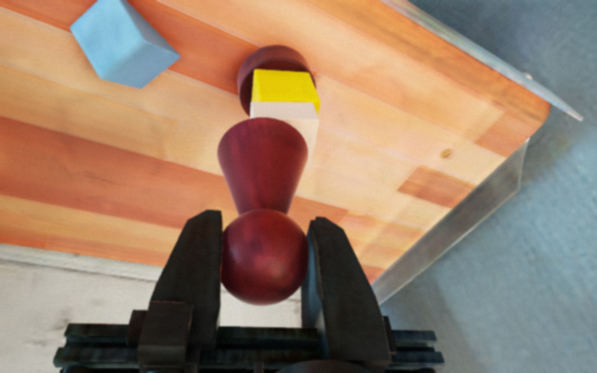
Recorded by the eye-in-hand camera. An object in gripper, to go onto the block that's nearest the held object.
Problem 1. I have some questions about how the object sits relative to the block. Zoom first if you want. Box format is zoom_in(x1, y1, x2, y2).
zoom_in(110, 70, 370, 330)
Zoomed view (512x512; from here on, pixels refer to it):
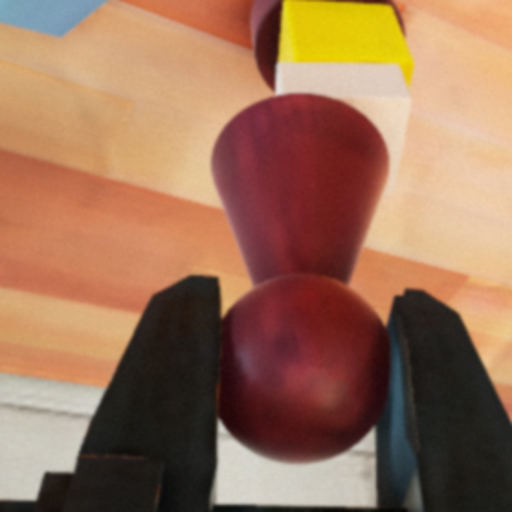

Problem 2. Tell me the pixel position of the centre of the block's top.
(342, 150)

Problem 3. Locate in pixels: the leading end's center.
(301, 165)

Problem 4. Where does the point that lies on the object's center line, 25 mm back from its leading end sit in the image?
(302, 244)

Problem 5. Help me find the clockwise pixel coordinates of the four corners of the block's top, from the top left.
(281, 96), (414, 97), (394, 196), (276, 199)

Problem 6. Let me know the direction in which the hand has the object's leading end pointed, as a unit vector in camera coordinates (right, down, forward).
[-0.07, -0.69, 0.72]

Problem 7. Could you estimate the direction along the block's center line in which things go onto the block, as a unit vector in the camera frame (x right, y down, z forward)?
[-0.17, -0.69, 0.70]

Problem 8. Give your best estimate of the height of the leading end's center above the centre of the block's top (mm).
2.4

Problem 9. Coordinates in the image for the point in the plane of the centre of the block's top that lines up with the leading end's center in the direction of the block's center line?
(300, 158)

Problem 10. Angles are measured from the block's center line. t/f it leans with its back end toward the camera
true

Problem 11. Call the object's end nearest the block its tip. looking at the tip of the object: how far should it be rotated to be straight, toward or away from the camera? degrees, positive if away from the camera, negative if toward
-2°

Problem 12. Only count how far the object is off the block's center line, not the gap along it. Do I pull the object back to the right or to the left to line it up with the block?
right

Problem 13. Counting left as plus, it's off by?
9.7 mm

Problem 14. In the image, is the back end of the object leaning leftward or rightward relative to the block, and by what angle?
Leftward, 6°

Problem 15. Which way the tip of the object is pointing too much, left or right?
It points too much to the right.

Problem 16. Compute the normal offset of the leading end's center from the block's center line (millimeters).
9.7

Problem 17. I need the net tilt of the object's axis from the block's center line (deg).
6
